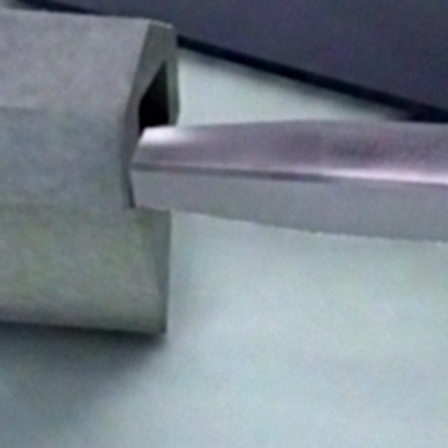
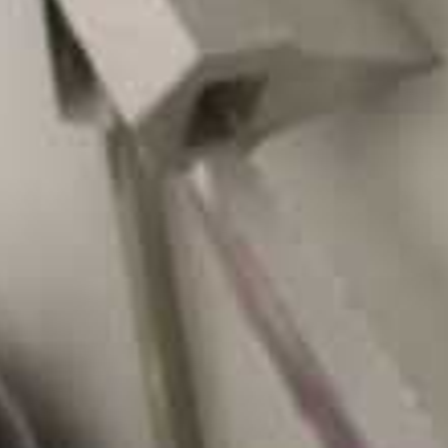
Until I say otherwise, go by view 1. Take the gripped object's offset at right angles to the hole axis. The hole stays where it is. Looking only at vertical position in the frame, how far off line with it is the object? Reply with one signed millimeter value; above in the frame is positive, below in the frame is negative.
-5 mm
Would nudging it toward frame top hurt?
No
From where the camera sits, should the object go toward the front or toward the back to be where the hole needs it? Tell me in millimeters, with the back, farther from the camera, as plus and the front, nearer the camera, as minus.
+6 mm
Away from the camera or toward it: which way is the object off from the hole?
toward
